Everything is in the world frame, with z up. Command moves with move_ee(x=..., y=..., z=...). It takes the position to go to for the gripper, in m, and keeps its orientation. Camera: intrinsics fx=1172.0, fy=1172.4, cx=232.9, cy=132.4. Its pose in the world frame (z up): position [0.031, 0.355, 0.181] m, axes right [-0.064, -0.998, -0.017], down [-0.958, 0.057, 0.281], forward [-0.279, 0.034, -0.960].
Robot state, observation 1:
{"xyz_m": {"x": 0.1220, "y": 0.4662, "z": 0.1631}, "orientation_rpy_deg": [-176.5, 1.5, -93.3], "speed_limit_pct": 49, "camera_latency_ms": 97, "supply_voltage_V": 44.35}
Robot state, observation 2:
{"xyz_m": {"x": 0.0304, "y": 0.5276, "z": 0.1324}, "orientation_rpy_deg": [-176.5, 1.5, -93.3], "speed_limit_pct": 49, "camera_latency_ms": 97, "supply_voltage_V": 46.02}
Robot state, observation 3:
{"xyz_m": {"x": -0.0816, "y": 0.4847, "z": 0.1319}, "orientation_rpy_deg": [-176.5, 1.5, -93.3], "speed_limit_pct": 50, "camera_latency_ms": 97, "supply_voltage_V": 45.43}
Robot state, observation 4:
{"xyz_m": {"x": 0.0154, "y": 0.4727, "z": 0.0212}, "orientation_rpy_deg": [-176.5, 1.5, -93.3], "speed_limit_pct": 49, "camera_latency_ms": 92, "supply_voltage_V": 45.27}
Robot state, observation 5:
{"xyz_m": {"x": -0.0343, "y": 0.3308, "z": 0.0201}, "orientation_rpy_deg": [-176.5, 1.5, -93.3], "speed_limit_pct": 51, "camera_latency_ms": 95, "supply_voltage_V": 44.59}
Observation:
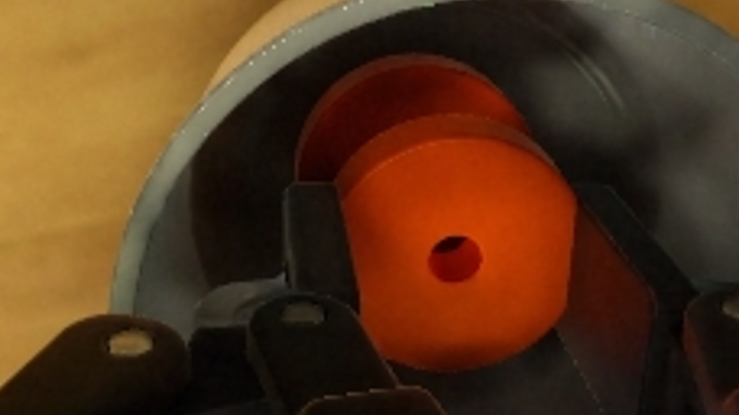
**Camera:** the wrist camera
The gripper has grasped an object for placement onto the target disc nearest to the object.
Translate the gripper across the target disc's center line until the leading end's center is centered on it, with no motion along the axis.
move_ee(x=-0.0293, y=0.3336, z=0.0201)

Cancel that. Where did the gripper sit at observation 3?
{"x": -0.0816, "y": 0.4847, "z": 0.1319}

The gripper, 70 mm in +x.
move_ee(x=0.0357, y=0.3308, z=0.0201)
